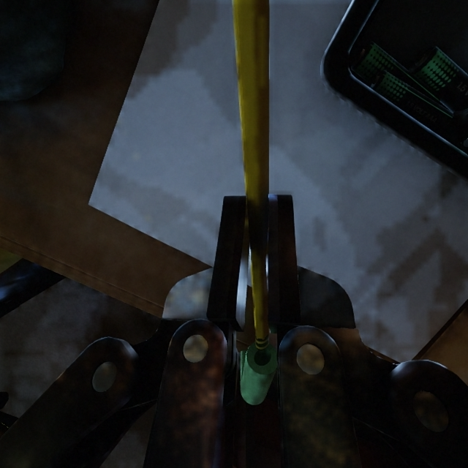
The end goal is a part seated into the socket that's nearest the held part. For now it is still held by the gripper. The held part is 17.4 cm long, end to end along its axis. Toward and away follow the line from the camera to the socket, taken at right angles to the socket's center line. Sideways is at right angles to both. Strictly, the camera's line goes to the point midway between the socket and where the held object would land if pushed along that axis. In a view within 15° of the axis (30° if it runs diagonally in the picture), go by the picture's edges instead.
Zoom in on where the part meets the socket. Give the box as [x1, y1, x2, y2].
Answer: [210, 300, 310, 400]
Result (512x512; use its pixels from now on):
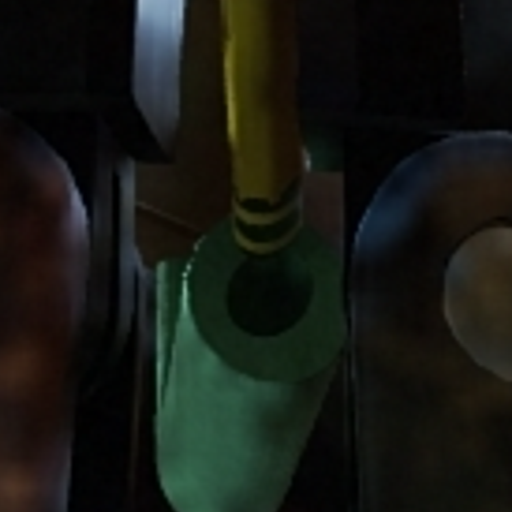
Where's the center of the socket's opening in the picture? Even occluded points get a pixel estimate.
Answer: (269, 291)
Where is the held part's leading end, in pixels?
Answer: (271, 234)
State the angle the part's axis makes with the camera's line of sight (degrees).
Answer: 25°
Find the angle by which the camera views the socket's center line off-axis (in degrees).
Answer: 24°
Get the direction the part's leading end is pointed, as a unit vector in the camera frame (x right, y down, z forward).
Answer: [0.09, 0.78, 0.62]
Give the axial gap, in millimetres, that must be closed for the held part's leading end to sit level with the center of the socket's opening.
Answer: 2.1 mm
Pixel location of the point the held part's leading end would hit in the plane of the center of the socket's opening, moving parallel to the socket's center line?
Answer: (269, 242)
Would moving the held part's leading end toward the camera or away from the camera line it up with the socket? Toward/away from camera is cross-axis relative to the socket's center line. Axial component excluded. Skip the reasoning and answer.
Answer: toward
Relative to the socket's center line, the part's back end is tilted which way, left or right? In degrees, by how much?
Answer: left, 8°
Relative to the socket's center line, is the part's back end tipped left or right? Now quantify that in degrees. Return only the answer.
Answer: left, 8°
